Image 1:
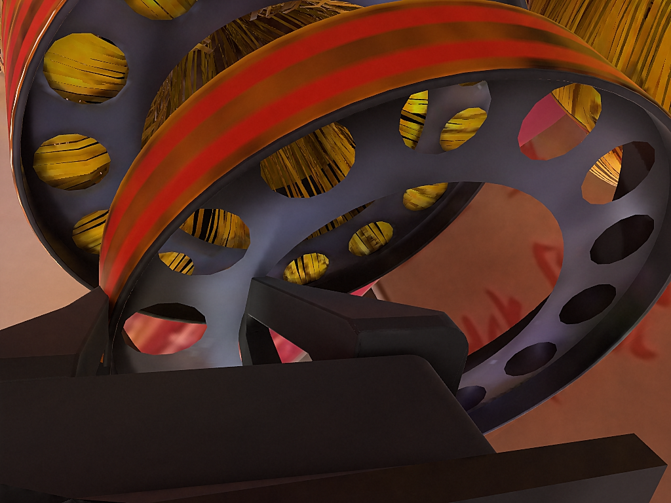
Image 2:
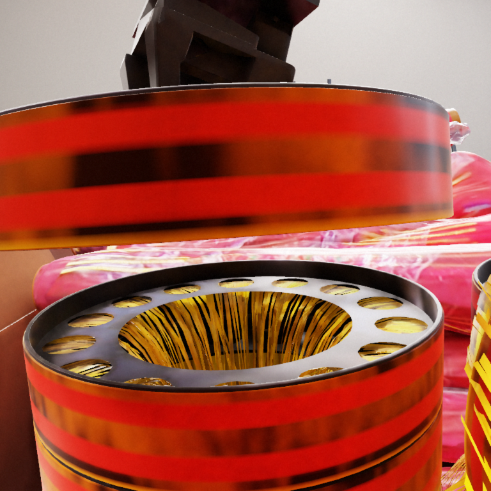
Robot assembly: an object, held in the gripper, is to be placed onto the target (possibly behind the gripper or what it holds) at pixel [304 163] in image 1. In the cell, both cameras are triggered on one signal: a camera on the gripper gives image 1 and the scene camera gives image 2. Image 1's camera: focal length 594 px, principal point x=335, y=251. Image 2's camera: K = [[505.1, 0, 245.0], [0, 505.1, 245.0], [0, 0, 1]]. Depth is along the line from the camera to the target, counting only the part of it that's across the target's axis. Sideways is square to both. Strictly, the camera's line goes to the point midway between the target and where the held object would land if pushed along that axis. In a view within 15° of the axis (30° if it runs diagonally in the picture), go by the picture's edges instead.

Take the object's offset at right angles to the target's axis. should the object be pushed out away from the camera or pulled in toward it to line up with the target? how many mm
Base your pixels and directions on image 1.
pulled in toward the camera, 21 mm
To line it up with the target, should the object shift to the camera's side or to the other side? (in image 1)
the camera's side
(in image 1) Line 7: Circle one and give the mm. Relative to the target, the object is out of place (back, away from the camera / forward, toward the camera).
Back, away from the camera, 21 mm
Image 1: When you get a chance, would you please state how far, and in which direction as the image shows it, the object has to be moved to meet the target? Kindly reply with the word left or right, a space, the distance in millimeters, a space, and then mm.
left 6 mm
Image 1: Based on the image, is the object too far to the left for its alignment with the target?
No
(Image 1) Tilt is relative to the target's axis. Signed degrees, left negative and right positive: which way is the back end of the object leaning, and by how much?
-4°
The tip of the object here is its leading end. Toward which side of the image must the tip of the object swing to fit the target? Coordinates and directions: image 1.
Left
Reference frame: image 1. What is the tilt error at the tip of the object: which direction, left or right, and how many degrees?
Right, 4°
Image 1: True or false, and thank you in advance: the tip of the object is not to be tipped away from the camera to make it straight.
True
